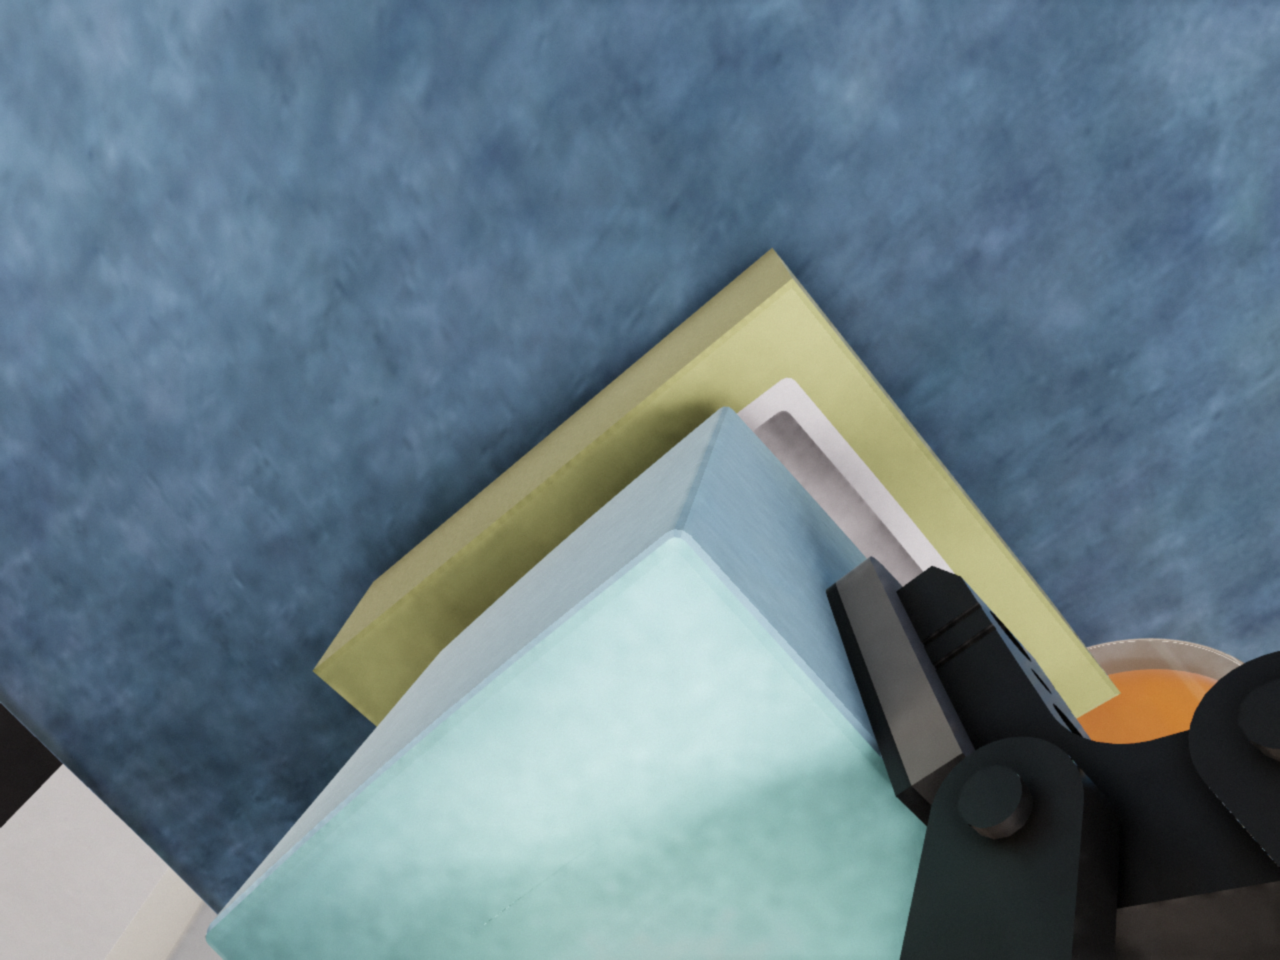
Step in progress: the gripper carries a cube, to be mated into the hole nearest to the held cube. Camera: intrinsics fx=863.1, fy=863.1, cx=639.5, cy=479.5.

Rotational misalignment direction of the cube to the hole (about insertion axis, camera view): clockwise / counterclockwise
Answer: counterclockwise
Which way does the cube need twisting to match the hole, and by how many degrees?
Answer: Clockwise, 2°
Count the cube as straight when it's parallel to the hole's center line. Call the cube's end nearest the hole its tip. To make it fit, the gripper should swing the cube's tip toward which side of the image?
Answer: Left
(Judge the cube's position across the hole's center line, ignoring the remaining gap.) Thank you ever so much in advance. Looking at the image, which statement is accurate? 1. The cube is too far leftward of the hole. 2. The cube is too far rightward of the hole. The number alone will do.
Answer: 1
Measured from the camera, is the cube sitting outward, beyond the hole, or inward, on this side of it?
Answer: Inward
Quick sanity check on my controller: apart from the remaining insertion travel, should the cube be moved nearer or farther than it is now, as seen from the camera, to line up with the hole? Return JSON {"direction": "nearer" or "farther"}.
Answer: {"direction": "farther"}
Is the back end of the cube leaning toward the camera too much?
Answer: Yes
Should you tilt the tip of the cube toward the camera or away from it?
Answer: toward
